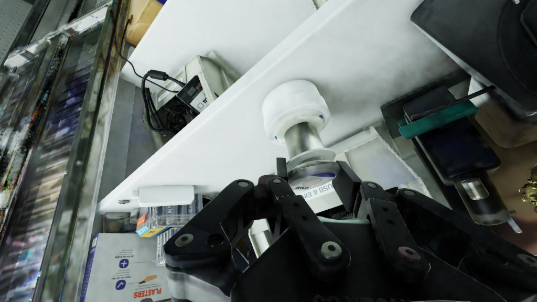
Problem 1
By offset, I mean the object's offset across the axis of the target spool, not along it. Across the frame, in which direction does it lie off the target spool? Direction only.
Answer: left
